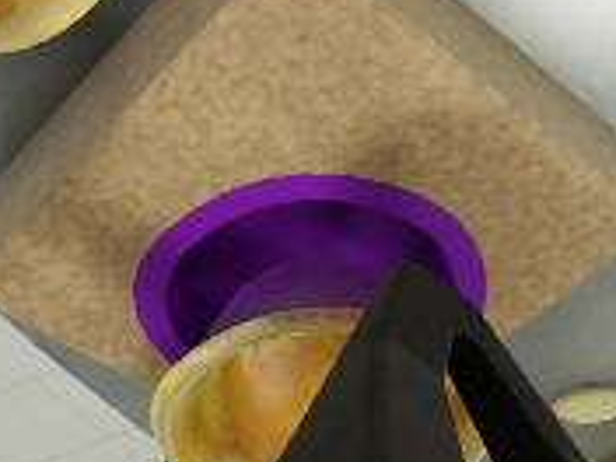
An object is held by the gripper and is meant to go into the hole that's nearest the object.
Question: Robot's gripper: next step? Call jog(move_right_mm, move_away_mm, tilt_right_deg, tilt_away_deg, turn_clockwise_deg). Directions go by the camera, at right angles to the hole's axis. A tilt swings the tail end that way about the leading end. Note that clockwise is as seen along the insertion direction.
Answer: jog(-0.7, -1.2, 0, 5, 0)
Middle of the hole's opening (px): (312, 307)
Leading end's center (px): (318, 324)
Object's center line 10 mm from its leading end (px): (322, 367)
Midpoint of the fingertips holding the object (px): (317, 380)
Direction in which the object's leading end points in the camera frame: [-0.09, -0.43, 0.90]
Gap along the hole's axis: 0.28 cm
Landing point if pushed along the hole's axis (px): (316, 311)
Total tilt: 5.1°
